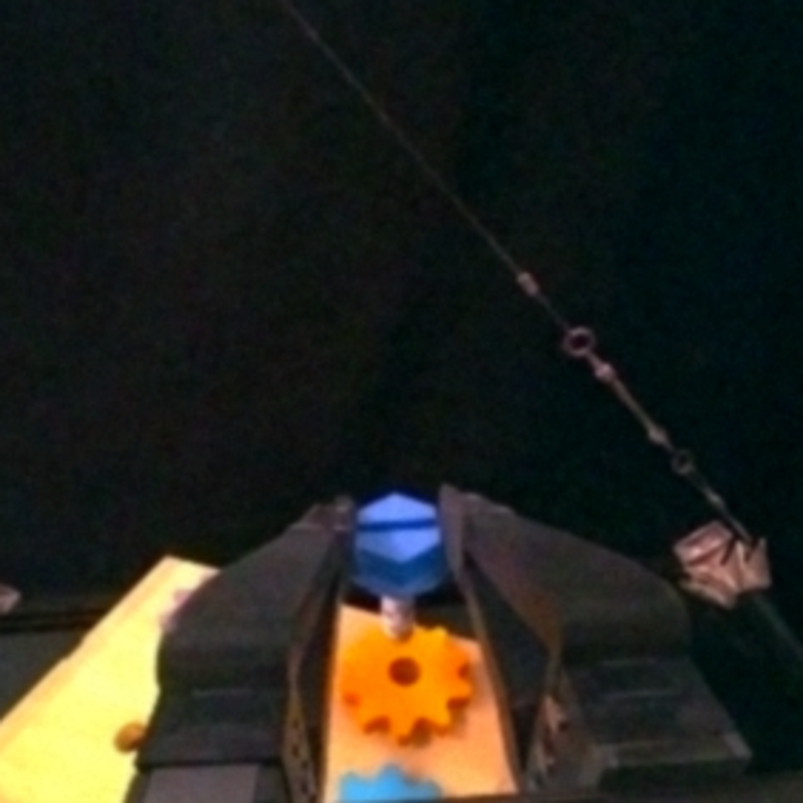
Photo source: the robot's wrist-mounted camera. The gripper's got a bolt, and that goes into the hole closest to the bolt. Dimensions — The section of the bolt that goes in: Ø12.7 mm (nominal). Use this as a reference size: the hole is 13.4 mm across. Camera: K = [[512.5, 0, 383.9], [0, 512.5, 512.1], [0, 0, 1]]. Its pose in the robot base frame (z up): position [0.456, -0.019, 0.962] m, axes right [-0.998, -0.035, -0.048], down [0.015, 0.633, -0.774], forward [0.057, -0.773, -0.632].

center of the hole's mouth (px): (404, 670)
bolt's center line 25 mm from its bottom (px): (398, 593)
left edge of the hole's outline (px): (388, 671)
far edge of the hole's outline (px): (404, 656)
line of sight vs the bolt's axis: 31°
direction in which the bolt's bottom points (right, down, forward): [0.02, 0.70, 0.72]
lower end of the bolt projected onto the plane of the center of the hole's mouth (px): (400, 671)
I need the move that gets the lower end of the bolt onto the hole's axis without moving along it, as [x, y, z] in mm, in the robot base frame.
[-1.9, -0.1, 0.0]
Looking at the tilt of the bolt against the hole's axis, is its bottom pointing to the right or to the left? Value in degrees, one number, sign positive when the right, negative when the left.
-1
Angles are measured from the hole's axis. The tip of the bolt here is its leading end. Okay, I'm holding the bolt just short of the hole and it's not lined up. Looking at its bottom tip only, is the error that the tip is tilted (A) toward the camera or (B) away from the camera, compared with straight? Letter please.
B
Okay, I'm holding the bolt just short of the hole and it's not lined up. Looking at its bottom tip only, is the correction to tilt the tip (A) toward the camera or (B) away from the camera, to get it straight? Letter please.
A
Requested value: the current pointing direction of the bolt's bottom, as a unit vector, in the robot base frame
[0.03, -0.11, -0.99]
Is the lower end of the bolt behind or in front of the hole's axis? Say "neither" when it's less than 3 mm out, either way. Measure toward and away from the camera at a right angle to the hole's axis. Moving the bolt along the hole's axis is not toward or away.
neither
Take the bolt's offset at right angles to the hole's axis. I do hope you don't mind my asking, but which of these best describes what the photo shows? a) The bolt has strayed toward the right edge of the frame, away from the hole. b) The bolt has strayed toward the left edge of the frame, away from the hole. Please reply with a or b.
b
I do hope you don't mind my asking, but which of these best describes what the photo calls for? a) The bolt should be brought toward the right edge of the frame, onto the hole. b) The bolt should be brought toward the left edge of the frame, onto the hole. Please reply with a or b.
a
